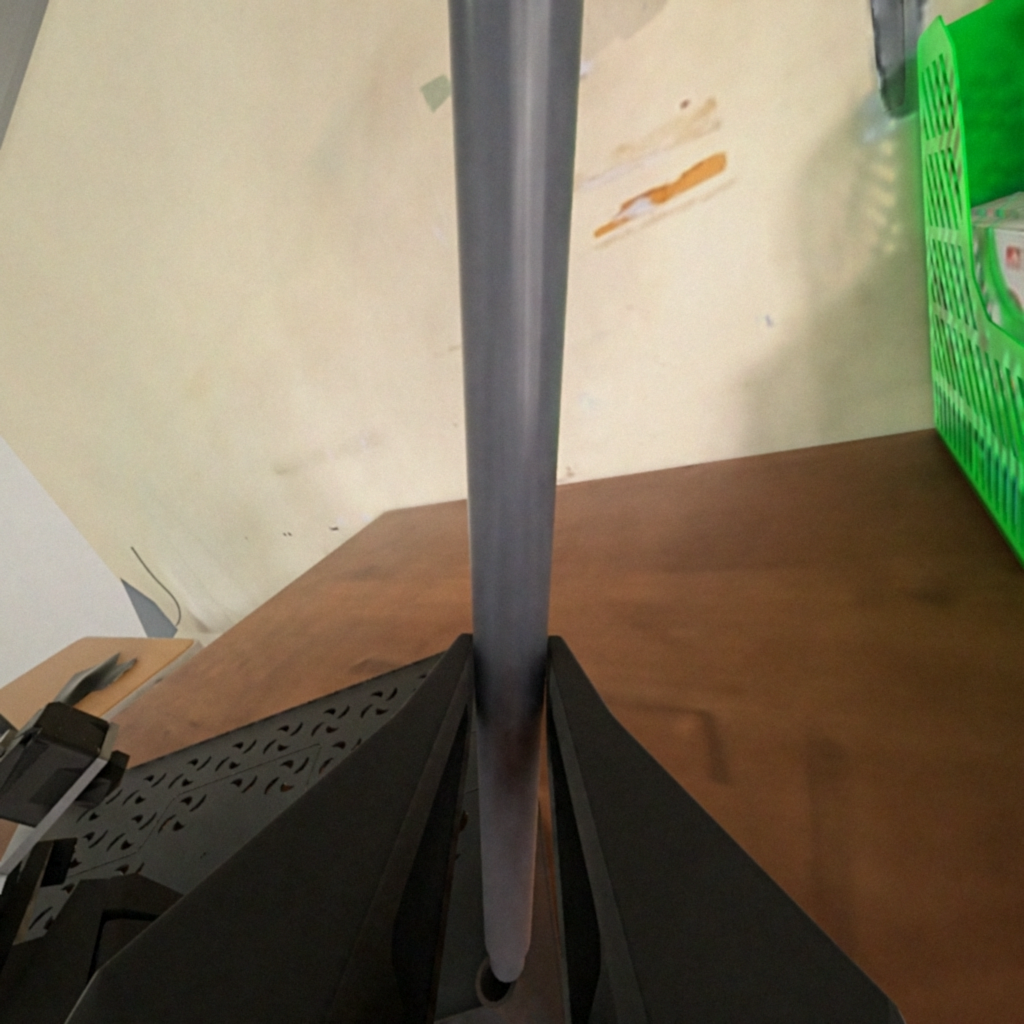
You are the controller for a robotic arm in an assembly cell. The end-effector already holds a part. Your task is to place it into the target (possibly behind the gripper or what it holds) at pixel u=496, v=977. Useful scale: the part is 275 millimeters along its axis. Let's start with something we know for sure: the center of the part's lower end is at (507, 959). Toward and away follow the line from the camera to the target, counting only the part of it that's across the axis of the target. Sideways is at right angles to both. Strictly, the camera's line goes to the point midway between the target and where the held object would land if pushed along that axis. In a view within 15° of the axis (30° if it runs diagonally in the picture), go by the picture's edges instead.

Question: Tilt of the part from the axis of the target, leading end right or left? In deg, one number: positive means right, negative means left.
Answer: -13
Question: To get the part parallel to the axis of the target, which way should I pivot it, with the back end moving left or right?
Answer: Left
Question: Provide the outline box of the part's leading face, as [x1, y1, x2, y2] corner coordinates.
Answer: [490, 938, 524, 982]
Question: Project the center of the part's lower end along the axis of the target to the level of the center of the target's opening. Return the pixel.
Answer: (512, 966)
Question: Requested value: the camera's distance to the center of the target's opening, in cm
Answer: 24.5 cm
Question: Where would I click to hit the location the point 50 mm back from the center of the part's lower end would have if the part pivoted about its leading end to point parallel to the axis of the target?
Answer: (452, 880)
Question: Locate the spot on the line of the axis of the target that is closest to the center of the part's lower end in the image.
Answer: (490, 970)
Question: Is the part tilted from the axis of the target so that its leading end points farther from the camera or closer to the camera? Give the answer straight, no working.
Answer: Farther
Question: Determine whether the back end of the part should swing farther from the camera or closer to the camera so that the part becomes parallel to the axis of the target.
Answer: Farther
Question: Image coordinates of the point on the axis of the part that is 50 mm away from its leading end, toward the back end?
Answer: (507, 890)
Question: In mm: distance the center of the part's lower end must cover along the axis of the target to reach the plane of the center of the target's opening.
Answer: 5.3 mm
